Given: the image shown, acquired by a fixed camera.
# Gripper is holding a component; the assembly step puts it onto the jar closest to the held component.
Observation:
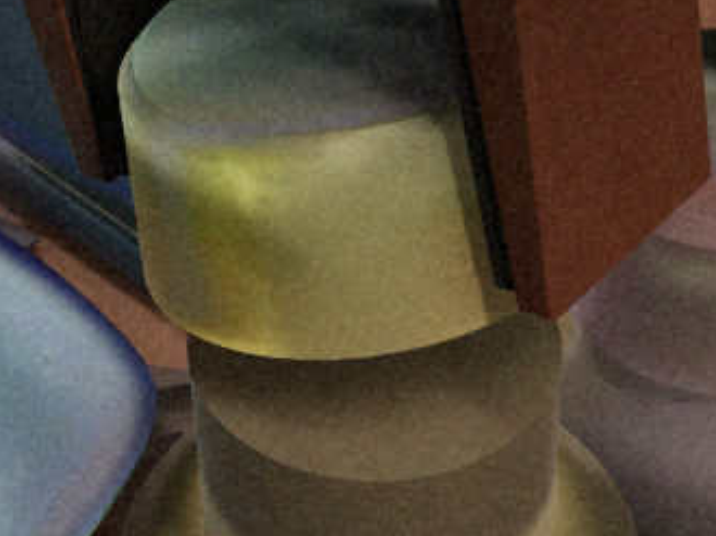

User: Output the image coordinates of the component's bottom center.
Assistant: (374, 227)
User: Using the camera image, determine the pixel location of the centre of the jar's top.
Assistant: (376, 341)
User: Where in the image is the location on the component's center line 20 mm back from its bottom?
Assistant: (348, 52)
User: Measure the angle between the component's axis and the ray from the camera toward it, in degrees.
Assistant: 60.1°
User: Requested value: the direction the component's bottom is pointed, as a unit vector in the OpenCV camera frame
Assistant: [0.11, 0.89, 0.44]
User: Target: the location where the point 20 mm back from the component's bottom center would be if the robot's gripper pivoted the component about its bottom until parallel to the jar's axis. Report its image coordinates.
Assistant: (372, 73)
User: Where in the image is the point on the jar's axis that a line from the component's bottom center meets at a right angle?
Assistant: (375, 284)
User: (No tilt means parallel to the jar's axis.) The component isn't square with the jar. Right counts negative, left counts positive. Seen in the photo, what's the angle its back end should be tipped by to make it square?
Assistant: -6.6°
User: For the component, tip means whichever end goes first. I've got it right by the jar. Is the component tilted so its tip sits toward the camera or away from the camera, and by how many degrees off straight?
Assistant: Tip toward the camera, 11.6°
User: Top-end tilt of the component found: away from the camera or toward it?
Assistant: The top end is tilted 11.6° away from the camera.
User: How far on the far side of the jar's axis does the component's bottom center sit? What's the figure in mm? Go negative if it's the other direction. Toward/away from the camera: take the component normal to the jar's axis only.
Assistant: 8
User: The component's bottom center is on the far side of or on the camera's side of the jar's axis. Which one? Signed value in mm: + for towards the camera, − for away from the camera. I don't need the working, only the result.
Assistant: -8
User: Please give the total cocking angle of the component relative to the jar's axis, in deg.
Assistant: 13.4°
